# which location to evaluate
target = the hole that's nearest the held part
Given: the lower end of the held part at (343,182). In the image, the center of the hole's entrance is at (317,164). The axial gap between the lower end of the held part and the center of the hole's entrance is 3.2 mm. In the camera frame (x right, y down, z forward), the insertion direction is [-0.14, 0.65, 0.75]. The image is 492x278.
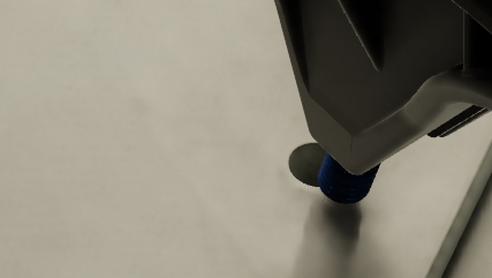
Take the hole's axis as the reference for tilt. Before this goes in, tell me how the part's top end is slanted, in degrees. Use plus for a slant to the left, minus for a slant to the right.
-7°
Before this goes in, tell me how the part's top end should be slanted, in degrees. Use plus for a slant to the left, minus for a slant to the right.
+7°
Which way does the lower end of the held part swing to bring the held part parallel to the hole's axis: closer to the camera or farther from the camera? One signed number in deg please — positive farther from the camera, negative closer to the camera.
-7
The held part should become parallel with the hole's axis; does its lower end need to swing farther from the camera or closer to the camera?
Closer
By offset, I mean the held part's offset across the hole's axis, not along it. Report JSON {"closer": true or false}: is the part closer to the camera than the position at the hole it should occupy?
{"closer": true}
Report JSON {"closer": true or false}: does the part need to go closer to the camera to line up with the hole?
{"closer": false}
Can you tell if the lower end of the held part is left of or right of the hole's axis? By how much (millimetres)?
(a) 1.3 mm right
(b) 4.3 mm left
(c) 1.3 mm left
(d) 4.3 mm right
d
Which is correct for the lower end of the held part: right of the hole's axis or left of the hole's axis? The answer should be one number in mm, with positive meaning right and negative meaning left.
4.3
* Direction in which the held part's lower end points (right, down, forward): [-0.25, 0.53, 0.81]
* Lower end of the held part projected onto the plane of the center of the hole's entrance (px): (341,196)
